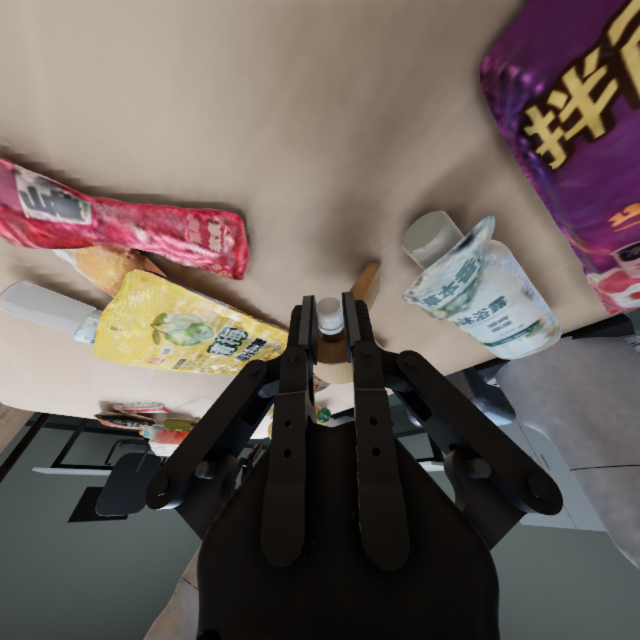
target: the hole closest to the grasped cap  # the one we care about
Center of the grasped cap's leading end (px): [331, 324]
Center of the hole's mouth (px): [334, 330]
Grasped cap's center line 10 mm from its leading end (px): [330, 314]
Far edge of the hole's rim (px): [331, 319]
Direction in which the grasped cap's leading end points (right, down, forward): [0.12, 0.66, 0.74]
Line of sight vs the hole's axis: 37°
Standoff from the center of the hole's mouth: 0.015 m
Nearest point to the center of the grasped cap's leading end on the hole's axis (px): [331, 317]
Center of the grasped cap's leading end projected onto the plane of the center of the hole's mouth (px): [334, 337]
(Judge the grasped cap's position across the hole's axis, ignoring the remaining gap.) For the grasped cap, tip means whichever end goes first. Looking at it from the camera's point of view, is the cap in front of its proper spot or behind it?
front
